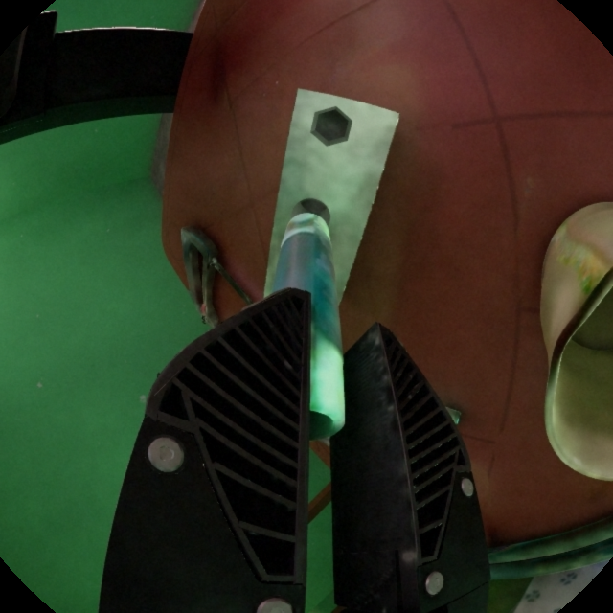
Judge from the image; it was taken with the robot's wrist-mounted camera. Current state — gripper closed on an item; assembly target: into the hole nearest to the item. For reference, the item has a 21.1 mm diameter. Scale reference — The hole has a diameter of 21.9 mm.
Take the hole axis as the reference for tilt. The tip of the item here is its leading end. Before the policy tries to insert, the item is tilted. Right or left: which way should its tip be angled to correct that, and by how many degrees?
Right, 4 degrees
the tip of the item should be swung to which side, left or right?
right
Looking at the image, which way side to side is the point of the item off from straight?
Left
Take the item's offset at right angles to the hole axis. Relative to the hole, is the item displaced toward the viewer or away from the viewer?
Toward the viewer
